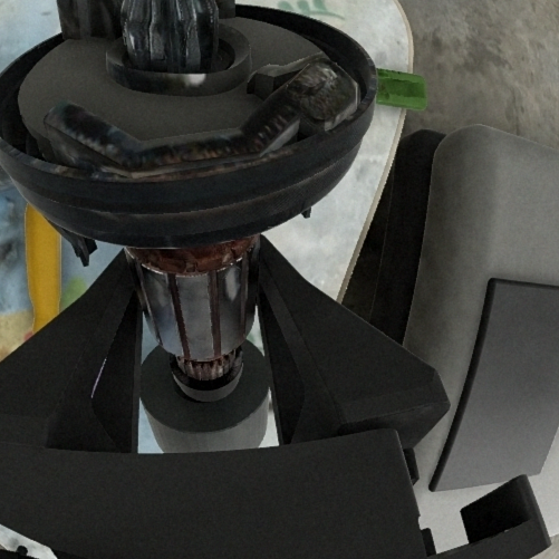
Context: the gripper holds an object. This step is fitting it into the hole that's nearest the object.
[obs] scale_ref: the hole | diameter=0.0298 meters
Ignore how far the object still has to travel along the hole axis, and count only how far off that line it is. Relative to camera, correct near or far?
Far
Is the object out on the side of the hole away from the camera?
No
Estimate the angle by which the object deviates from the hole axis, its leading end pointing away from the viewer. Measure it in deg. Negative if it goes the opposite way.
12
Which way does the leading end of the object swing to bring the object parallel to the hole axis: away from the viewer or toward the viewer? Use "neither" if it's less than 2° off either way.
toward
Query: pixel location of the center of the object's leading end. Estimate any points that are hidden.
x=208, y=374
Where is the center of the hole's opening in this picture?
x=203, y=376
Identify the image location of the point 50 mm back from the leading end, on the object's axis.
x=200, y=313
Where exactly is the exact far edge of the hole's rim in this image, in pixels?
x=200, y=351
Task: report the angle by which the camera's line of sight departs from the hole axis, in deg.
36°
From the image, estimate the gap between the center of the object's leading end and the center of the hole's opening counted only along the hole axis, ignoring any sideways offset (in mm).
12.4 mm
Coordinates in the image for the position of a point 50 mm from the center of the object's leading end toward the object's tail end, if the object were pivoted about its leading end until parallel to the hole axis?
x=197, y=289
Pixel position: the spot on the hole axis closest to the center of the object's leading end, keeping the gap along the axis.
x=201, y=360
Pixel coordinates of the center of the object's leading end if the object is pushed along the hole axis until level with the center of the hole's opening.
x=210, y=389
